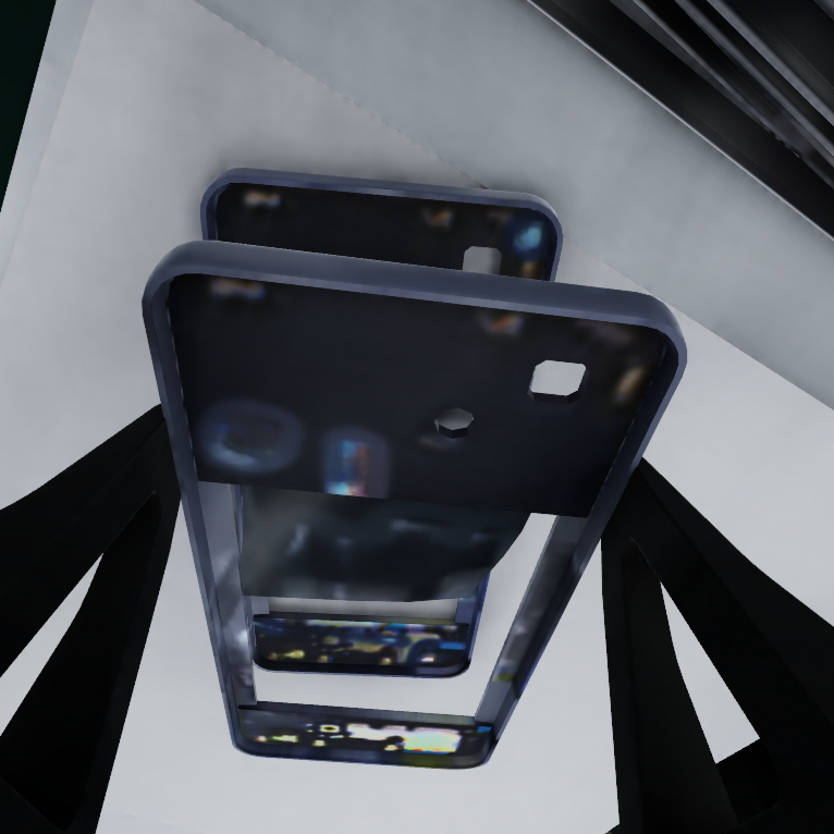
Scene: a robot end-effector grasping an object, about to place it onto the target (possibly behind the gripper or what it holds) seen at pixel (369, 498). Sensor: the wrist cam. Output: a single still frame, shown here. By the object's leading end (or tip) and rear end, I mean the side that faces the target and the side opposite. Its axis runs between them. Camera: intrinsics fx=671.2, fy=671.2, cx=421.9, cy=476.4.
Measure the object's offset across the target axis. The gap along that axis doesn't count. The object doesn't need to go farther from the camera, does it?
Yes, it does.
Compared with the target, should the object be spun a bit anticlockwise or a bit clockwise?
anticlockwise
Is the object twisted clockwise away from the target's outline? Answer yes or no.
Yes
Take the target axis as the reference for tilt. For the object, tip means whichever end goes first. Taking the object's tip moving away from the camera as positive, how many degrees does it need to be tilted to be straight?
8°
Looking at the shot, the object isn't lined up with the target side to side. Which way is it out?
Right
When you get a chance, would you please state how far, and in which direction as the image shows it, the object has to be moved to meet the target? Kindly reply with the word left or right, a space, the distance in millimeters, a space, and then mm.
left 4.7 mm
